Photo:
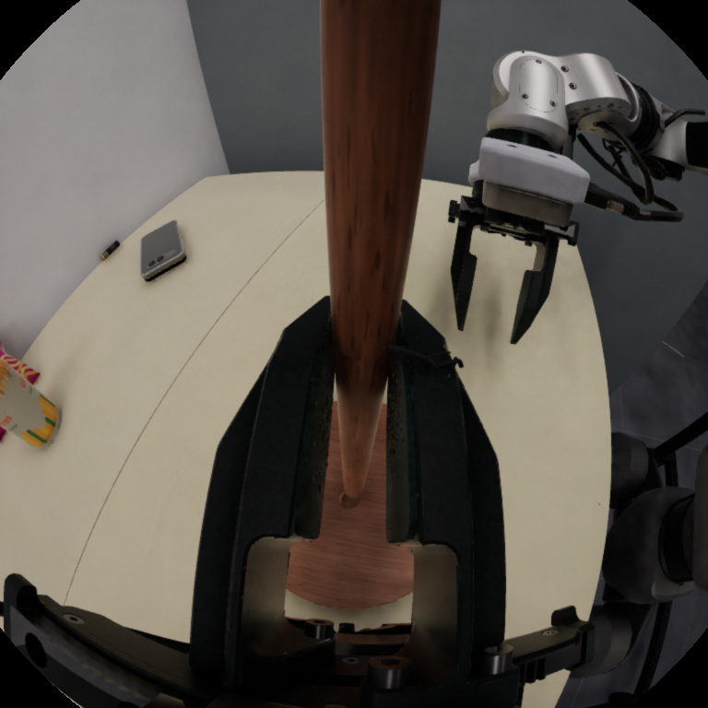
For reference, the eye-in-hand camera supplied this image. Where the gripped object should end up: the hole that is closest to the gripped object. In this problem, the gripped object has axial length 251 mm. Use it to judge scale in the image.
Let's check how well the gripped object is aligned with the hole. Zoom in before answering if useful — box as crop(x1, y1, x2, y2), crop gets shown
crop(300, 430, 400, 530)
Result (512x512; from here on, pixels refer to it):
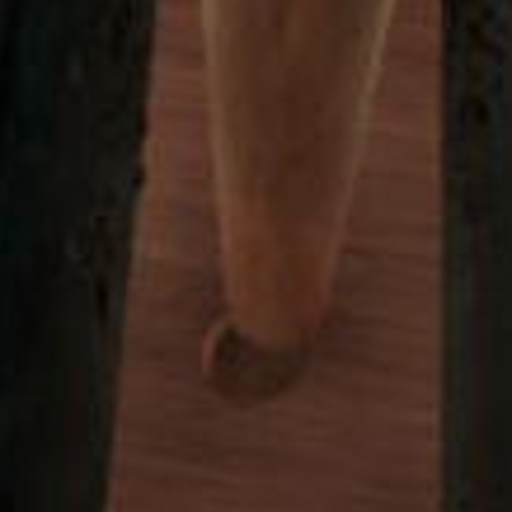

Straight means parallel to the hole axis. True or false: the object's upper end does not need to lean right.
true

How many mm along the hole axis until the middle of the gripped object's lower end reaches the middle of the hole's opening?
Hard to tell from nearly end-on: probably 0 to 17 mm. A look from the side would settle it.
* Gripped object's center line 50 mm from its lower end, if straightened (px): (234, 203)
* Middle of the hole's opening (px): (251, 351)
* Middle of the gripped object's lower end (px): (275, 302)
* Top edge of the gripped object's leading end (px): (275, 256)
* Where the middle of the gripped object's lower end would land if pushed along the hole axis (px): (277, 307)

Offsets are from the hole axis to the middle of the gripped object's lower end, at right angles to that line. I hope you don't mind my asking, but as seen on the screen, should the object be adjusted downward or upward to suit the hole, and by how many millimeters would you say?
Downward, 6 mm

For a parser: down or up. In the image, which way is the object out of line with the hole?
up
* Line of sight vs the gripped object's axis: 10.7°

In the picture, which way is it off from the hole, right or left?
right

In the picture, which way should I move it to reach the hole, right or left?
left
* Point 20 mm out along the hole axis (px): (234, 324)

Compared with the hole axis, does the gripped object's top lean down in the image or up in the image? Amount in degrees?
Down, 0.4°
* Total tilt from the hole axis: 5.3°
